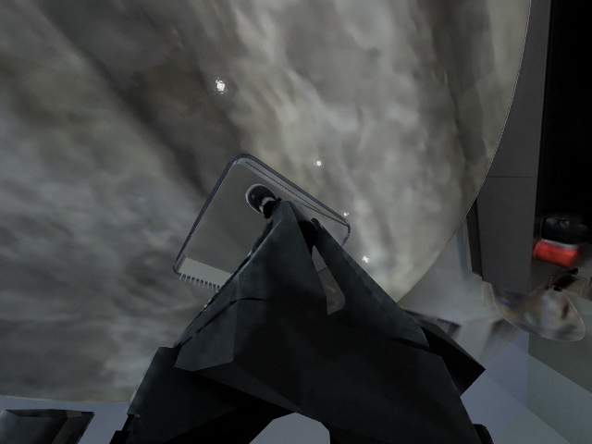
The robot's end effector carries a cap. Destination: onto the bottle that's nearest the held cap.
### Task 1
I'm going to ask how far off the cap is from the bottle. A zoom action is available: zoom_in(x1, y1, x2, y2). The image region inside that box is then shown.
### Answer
zoom_in(220, 160, 320, 260)
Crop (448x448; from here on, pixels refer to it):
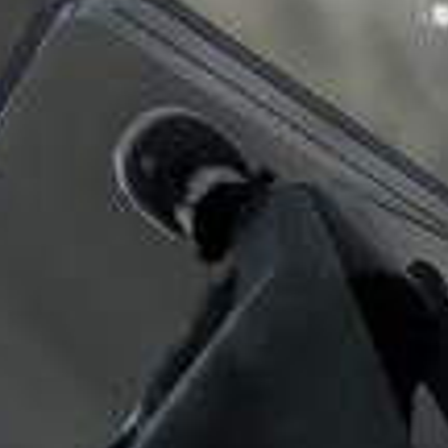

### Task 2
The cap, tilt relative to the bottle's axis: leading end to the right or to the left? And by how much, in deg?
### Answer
Hard to tell from this view: somewhere between 15° left and 17° right. I'd look again from closer, or from another side.

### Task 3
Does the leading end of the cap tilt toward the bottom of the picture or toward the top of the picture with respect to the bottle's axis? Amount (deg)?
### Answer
Unclear from this view: somewhere between 15° up and 17° down. A closer look or another angle would help.
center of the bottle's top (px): (232, 221)
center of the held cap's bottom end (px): (293, 242)
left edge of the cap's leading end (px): (231, 246)
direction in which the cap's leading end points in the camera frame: [-0.26, -0.32, 0.91]

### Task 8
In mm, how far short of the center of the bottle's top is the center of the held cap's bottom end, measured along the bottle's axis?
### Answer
Unclear from this far: about 6 to 22 mm. A closer look would settle it.
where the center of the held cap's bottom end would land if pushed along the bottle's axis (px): (266, 220)
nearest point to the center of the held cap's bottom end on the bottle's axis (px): (255, 244)
